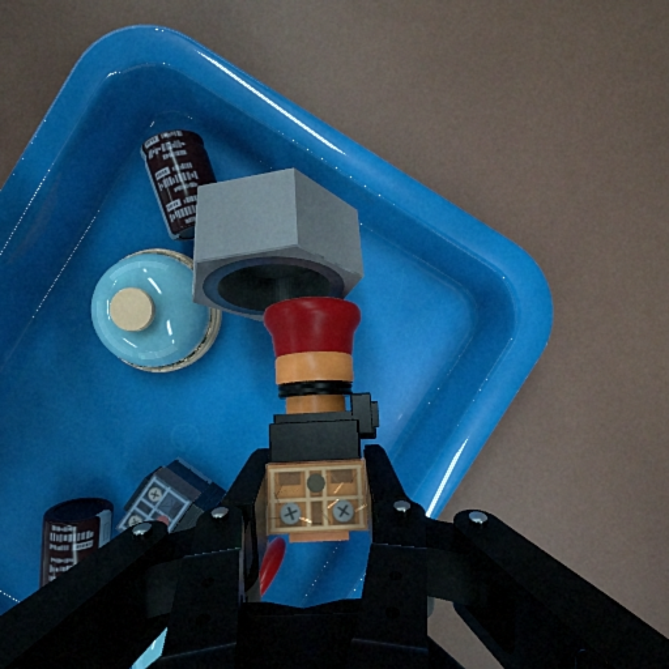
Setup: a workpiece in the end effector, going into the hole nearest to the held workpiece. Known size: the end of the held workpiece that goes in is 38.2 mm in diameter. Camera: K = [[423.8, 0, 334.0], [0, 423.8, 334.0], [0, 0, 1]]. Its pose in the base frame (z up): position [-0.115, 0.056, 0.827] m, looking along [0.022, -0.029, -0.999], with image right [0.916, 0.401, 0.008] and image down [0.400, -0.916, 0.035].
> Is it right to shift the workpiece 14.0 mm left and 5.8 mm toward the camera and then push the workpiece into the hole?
Not yet. Tilt the workpiece's back end 6.5° toward the camera, pivoting on its leading end. Then make that move, and guide it straight in.

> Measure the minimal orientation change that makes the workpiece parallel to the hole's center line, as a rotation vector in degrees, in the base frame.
[-6, -3, 1]

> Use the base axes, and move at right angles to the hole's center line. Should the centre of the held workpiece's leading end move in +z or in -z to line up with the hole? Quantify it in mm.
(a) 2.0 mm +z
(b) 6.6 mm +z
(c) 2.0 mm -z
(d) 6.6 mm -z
b

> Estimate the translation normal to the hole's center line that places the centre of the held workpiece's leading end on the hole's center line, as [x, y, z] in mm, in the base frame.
[-13.0, -4.1, 6.6]

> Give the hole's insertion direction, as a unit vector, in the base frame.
[-0.44, 0.83, -0.35]
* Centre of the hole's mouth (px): [275, 290]
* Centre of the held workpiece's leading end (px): [312, 307]
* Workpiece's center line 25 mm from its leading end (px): [314, 370]
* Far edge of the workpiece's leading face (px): [311, 318]
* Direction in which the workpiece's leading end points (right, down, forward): [-0.05, -0.98, 0.21]
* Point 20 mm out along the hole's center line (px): [276, 340]
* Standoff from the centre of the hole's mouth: 5.1 mm
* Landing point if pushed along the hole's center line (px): [311, 295]
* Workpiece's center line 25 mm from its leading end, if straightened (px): [315, 369]
